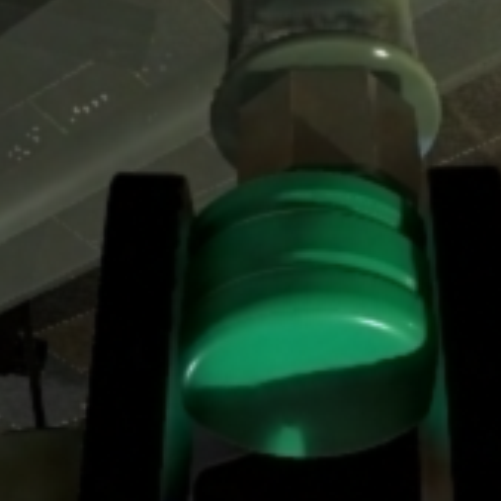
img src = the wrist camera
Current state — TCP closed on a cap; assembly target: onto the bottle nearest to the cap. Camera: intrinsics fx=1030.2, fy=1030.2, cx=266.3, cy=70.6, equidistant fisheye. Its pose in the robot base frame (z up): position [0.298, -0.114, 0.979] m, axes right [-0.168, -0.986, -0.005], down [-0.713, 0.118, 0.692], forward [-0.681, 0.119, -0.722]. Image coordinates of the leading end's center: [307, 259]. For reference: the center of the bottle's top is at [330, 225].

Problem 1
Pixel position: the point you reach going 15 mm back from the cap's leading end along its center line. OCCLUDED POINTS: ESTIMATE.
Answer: [310, 379]
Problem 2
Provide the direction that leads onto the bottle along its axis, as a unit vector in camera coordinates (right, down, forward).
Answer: [0.00, -0.69, 0.72]
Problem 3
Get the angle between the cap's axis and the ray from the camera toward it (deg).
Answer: 49°
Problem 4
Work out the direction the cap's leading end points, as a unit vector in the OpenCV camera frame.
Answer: [0.01, -0.62, 0.78]
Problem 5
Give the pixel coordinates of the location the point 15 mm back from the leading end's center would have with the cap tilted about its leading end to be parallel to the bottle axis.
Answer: [310, 387]
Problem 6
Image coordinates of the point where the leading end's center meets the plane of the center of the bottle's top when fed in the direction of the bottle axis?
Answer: [306, 227]
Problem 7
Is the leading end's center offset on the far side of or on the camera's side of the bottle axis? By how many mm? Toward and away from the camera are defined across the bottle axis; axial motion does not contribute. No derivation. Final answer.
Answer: 0 mm
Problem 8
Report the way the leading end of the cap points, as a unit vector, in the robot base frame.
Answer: [-0.09, 0.01, -1.00]
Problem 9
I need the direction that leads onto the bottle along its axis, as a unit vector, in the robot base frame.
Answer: [0.00, 0.00, -1.00]
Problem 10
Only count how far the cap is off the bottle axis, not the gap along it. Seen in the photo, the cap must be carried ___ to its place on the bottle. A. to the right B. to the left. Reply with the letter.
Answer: A
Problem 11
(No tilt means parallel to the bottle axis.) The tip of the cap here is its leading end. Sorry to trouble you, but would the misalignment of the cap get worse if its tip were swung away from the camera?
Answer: Yes
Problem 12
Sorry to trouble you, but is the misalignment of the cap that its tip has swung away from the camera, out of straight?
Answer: Yes
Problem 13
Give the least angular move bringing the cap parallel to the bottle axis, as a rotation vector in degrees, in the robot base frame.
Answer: [-1, -5, 0]
